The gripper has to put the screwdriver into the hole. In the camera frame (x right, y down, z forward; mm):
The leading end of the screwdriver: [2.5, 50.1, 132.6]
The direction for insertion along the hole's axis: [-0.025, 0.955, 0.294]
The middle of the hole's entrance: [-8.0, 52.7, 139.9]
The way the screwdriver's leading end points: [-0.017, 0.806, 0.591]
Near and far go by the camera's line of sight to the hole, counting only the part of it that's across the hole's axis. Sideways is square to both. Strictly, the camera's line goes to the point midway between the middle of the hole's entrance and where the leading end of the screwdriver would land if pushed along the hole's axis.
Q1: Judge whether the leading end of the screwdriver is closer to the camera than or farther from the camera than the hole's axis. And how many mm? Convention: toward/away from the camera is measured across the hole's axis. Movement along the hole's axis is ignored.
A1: 6.2 mm closer
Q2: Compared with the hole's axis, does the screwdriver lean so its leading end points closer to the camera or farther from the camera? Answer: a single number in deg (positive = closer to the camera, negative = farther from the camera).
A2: -19.1
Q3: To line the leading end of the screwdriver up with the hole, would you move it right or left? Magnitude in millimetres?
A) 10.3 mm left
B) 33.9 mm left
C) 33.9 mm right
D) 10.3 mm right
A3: A
